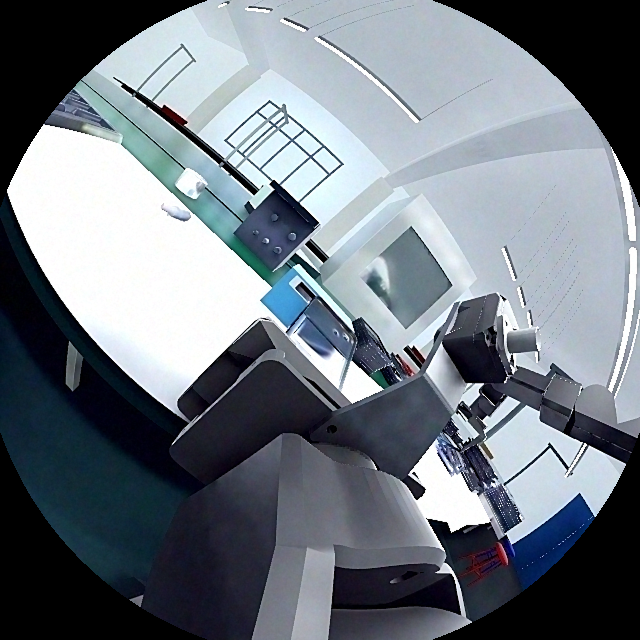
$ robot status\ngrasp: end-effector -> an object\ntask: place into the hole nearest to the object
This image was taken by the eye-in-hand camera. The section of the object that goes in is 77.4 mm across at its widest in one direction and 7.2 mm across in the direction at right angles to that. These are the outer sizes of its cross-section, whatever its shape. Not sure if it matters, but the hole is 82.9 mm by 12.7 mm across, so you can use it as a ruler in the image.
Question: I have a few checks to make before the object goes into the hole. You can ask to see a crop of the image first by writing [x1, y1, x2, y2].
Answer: [250, 250, 390, 390]
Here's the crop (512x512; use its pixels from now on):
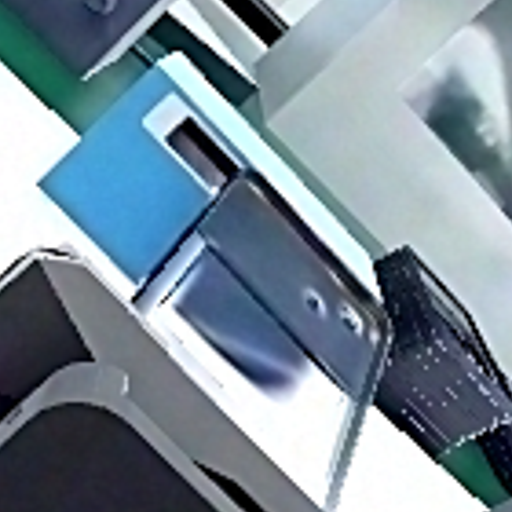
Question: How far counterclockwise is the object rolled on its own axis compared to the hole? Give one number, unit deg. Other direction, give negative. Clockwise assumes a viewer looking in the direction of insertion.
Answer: 0
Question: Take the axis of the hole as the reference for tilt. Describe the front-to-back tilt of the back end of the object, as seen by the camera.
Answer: Leaning away from the camera
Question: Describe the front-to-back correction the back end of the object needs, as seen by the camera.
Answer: Leaning toward the camera
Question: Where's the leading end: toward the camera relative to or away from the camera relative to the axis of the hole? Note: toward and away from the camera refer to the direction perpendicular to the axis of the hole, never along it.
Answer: Away
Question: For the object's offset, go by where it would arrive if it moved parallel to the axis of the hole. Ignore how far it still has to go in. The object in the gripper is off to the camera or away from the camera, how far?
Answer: Away from the camera, 9.3 mm.
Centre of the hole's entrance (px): (257, 212)
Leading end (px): (317, 247)
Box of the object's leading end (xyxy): [243, 167, 388, 323]
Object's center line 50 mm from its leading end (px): (278, 323)
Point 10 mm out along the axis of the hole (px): (256, 219)
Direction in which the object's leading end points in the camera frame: [0.29, -0.45, 0.85]
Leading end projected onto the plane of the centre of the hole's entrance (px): (316, 238)
